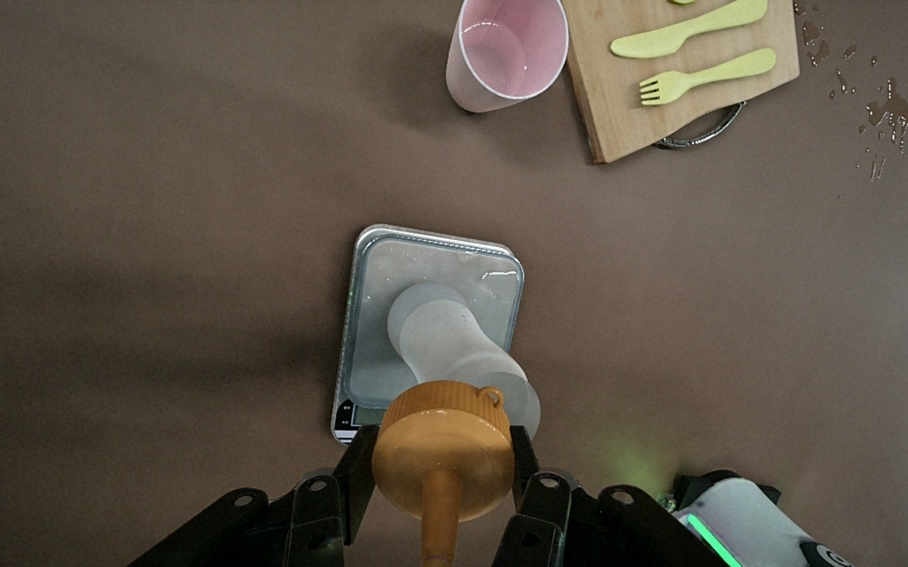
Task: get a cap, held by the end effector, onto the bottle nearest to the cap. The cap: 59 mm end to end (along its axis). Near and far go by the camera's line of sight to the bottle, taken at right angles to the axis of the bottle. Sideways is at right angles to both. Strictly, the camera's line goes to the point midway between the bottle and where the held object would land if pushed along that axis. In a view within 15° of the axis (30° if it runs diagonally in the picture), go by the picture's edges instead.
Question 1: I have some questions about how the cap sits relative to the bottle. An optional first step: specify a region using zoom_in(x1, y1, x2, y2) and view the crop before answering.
zoom_in(240, 197, 610, 567)
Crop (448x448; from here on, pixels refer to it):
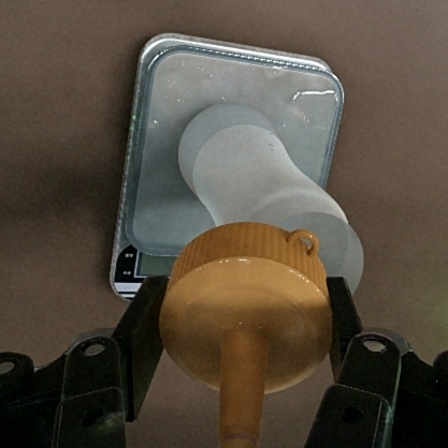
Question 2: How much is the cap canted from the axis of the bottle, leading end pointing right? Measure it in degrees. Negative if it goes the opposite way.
17
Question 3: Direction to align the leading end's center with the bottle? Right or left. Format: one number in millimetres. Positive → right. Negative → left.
20.1
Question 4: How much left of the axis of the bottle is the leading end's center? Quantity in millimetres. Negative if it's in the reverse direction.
20.1
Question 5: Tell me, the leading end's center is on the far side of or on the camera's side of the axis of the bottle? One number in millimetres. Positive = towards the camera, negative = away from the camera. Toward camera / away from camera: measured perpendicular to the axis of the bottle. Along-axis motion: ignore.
10.6
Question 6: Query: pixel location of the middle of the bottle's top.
[292, 253]
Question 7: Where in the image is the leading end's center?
[248, 289]
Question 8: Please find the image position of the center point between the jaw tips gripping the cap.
[250, 303]
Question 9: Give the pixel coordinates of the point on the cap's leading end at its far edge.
[278, 345]
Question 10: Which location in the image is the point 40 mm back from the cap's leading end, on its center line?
[241, 401]
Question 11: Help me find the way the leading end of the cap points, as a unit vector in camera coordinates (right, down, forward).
[0.02, -0.32, 0.95]
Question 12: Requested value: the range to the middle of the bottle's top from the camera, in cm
18.6 cm
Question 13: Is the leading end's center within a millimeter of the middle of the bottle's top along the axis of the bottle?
No
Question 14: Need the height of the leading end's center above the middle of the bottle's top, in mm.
20.7 mm
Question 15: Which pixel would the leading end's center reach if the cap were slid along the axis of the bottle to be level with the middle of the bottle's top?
[236, 257]
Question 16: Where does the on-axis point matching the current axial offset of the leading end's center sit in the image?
[311, 283]
